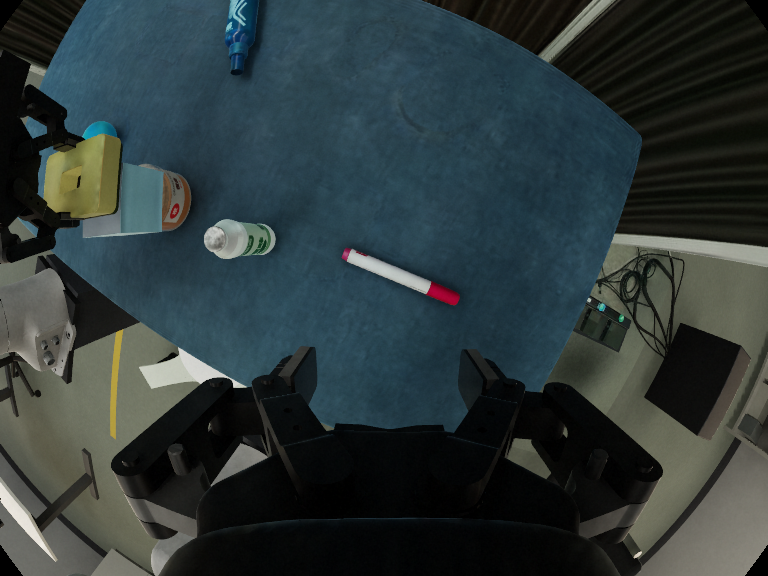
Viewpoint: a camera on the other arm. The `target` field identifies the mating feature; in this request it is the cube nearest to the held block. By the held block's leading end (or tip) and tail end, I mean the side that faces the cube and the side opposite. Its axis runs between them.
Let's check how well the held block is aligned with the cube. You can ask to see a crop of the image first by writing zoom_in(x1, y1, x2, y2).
zoom_in(20, 110, 200, 290)
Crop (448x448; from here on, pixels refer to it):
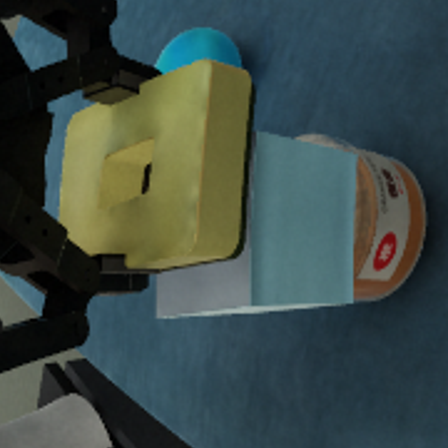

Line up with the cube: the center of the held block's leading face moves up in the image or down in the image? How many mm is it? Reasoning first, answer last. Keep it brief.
Leading end at [170, 186], cube at [199, 228]
Gap along the axis ≈ 17.0 mm
Pushed straight on, it lands at [199, 189]
Its miss has a component of 38.0 px up in the image
Scale that way ≈ 2.45 px/mm
Offset = 38.0 / 2.45 = 15.5 mm
=> down, 15.5 mm

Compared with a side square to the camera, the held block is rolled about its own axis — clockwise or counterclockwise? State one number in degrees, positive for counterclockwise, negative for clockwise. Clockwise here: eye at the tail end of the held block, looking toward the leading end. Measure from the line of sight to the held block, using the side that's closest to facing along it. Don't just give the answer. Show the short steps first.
Across its leading end, its midline runs from [166, 271] to [178, 104]
Square to the camera, that would run from [157, 271] to [187, 102]
So it's rolled about 12° counterclockwise
=> 12

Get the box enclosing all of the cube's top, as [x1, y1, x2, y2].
[155, 128, 257, 319]

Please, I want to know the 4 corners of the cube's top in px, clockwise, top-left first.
[160, 159], [257, 128], [250, 307], [155, 319]

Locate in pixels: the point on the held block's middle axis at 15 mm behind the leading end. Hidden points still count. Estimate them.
[143, 183]

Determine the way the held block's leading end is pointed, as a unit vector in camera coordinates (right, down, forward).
[0.01, -0.16, 0.99]

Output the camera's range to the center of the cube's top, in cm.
37.3 cm

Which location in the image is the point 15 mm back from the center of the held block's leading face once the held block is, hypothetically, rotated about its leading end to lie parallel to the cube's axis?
[143, 183]
